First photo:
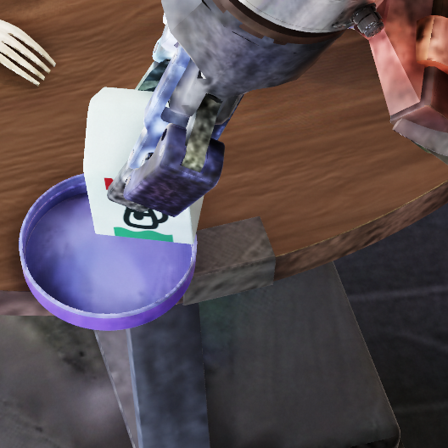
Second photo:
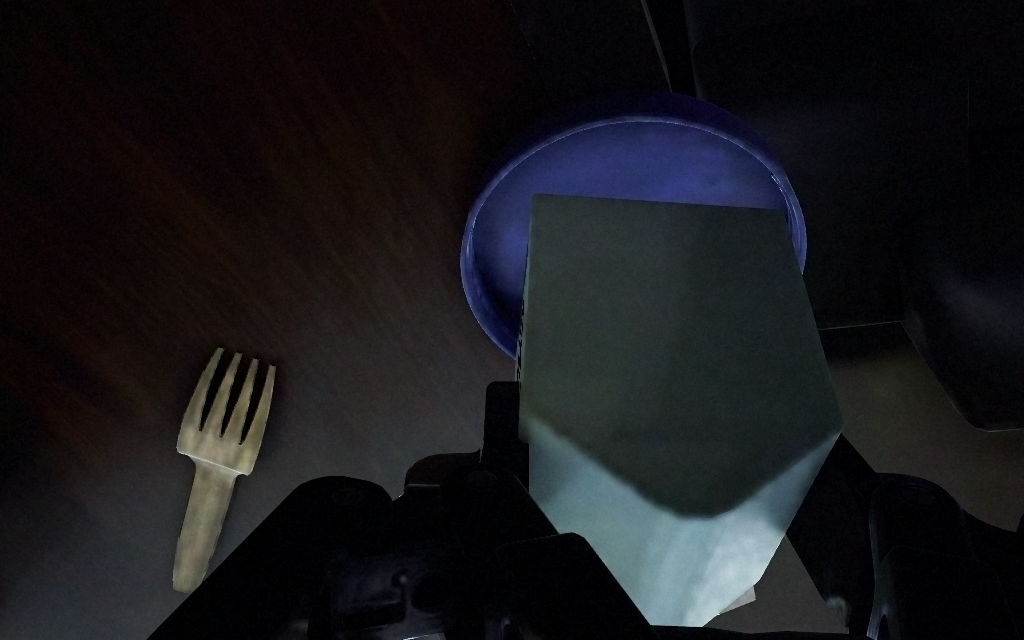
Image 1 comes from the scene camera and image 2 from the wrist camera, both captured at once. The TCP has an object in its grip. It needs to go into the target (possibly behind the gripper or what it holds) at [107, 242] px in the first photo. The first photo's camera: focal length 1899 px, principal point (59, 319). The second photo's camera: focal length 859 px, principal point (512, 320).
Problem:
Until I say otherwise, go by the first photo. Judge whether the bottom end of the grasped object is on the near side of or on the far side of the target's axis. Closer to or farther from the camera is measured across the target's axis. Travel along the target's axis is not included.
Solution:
Near side

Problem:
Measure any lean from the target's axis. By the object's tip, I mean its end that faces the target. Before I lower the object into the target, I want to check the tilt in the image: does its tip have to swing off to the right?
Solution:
No

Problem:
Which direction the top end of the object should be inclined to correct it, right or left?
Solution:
It should be inclined to the right.
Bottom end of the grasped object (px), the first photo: (153, 198)
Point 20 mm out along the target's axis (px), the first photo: (107, 219)
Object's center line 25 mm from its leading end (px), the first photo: (149, 169)
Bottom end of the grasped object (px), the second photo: (637, 290)
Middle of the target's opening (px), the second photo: (630, 270)
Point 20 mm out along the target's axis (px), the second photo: (634, 317)
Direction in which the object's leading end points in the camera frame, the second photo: [0.03, -0.72, 0.70]
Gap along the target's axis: 0.039 m
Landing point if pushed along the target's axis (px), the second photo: (628, 196)
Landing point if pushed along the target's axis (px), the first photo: (152, 243)
